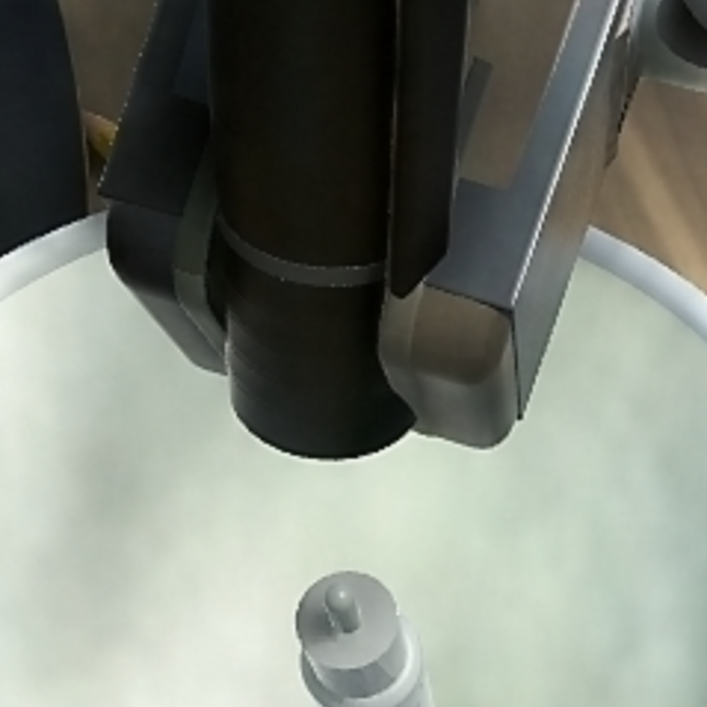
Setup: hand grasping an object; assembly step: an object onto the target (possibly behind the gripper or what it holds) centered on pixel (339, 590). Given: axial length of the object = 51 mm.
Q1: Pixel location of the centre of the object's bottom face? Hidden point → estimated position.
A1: (327, 389)
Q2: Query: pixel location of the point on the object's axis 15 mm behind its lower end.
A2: (329, 183)
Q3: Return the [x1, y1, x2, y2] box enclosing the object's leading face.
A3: [229, 323, 424, 461]
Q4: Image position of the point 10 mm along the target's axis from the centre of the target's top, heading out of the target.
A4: (339, 514)
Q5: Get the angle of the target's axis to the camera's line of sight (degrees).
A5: 35
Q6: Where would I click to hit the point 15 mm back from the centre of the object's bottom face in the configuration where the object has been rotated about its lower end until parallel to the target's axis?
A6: (325, 192)
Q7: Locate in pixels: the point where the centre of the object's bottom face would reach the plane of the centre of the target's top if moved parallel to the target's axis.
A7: (330, 621)
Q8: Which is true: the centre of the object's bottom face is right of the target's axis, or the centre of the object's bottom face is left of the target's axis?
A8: left
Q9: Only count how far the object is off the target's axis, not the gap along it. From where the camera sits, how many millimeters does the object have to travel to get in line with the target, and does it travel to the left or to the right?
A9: 0.7 mm, to the right
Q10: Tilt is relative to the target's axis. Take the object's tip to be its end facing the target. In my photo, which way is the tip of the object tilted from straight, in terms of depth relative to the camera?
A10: Toward the camera
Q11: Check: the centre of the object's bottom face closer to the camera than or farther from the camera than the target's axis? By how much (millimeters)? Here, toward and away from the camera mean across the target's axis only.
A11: 3.0 mm closer
